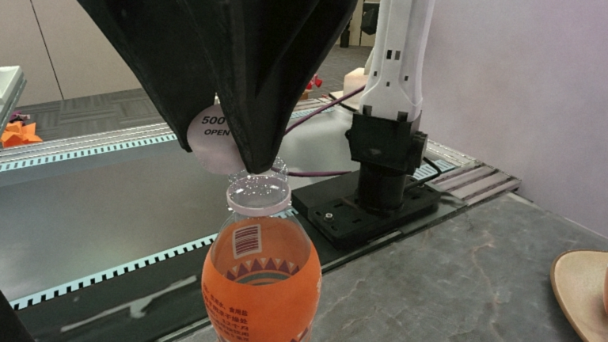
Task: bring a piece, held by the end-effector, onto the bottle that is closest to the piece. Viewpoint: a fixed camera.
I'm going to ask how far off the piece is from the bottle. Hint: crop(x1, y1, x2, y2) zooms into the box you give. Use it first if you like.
crop(150, 80, 330, 260)
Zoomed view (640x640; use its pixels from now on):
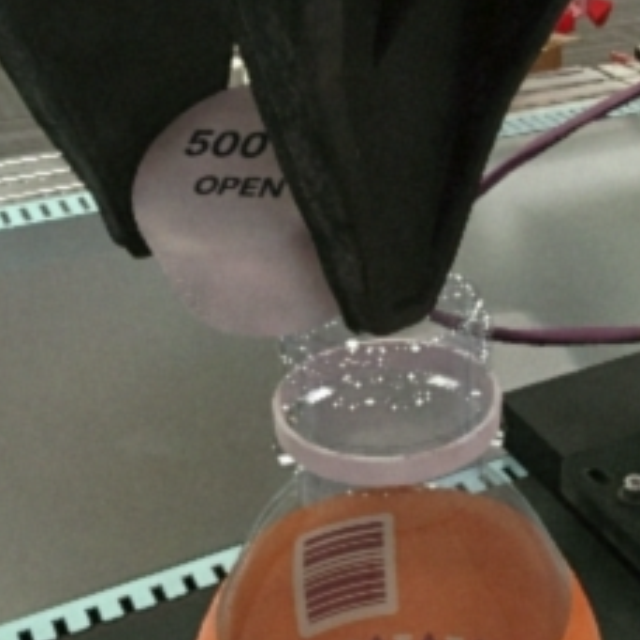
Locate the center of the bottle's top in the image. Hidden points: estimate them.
[383, 304]
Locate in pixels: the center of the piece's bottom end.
[289, 238]
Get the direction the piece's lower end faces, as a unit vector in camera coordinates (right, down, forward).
[0.15, 0.58, 0.80]
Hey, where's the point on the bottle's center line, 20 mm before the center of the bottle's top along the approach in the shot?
[376, 152]
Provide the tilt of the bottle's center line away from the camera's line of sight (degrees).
62
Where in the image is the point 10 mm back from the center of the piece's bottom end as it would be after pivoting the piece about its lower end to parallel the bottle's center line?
[283, 163]
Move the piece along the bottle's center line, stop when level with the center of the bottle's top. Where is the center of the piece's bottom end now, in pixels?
[293, 288]
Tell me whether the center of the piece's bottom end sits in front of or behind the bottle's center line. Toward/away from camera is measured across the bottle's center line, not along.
behind
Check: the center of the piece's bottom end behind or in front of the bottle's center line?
behind
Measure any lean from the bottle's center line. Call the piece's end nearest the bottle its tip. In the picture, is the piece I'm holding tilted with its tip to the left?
No
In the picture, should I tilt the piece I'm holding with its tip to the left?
Yes
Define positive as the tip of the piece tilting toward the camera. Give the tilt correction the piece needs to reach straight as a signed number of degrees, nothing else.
23
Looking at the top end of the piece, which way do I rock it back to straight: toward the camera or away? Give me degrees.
Away from the camera, 23°
